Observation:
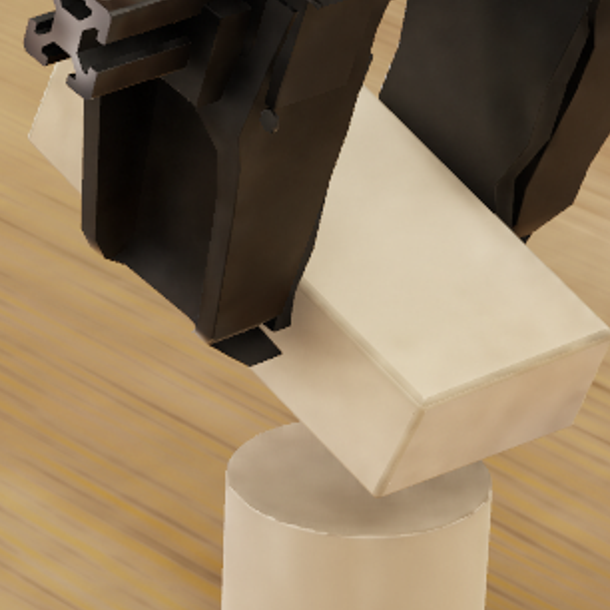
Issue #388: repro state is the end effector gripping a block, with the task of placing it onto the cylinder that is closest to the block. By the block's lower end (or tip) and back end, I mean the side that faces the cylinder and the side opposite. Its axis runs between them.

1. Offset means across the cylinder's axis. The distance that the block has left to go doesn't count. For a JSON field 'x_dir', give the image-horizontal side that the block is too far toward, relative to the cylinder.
left
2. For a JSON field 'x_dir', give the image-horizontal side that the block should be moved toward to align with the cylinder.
right
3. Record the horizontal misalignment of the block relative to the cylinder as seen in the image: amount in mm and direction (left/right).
8 mm left
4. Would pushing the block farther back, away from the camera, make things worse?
Yes
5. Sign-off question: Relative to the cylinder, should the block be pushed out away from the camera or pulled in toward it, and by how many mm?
In toward the camera, 7 mm
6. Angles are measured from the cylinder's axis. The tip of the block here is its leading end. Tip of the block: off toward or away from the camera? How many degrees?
Away, 16.2°
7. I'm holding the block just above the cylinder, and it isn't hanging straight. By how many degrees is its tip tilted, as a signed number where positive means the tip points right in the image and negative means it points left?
-17.2°
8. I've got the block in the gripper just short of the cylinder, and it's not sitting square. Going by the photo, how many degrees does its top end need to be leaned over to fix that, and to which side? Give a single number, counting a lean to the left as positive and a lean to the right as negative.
17.2°
